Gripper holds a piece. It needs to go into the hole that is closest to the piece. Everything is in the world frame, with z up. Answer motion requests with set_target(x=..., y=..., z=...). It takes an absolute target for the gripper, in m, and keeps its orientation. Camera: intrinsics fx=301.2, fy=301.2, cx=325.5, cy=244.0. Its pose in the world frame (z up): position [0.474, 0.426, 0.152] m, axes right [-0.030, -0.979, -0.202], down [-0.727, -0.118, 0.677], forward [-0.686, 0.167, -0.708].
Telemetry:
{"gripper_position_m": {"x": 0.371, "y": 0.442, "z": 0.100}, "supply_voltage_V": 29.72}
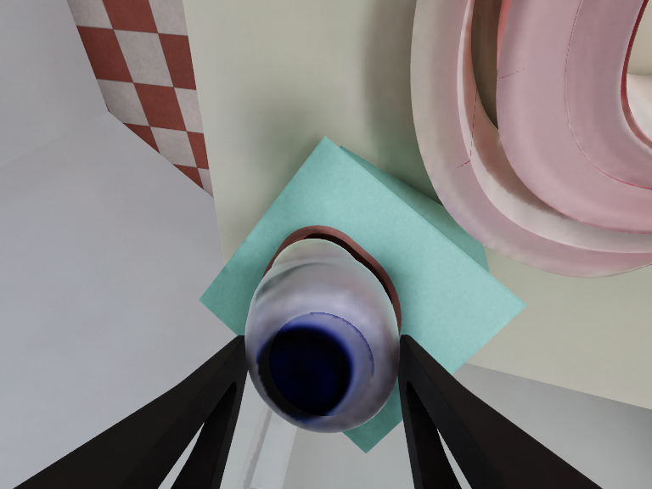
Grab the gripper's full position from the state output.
{"x": 0.371, "y": 0.442, "z": 0.100}
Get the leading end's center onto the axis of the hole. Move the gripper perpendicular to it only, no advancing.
set_target(x=0.371, y=0.443, z=0.100)
